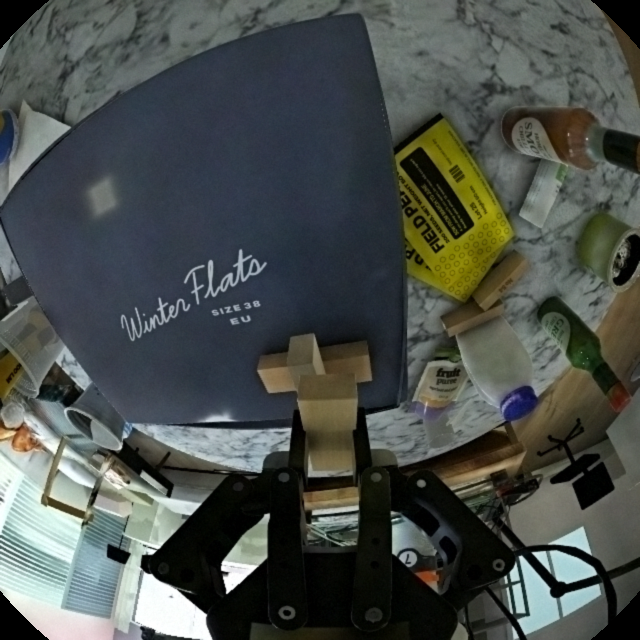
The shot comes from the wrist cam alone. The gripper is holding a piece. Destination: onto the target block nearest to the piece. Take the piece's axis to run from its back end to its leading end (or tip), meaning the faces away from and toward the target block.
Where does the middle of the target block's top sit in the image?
(315, 406)
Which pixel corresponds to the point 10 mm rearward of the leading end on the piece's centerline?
(330, 435)
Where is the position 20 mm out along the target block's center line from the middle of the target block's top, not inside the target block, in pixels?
(314, 434)
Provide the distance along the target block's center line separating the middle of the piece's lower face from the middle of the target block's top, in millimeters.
17.8
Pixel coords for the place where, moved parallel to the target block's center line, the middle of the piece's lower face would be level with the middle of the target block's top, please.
(330, 394)
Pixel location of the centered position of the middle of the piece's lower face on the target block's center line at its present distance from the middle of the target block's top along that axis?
(314, 431)
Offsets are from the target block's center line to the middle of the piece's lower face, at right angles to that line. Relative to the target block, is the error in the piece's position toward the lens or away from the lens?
Toward the lens
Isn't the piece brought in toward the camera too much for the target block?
Yes
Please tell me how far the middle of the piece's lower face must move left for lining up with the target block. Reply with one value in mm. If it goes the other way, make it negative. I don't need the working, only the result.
9.0
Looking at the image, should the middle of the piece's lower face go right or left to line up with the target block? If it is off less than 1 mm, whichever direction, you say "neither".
left
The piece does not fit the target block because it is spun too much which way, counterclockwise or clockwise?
clockwise
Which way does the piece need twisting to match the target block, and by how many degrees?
Counterclockwise, 8°
